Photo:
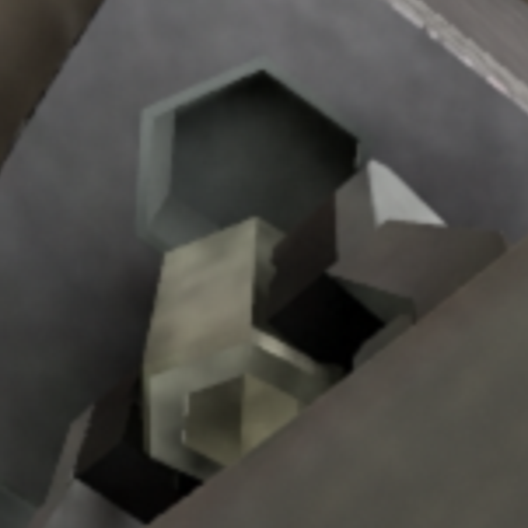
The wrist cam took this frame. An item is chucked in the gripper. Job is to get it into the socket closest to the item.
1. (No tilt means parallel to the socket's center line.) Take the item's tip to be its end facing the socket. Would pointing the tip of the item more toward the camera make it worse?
Yes
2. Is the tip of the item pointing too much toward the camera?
Yes
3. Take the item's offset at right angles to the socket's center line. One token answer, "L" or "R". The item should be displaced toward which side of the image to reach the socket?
L
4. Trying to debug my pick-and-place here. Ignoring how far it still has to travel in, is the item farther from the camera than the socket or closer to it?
Farther
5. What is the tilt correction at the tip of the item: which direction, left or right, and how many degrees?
Right, 7.5°
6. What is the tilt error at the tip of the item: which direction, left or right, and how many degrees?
Left, 7.5°
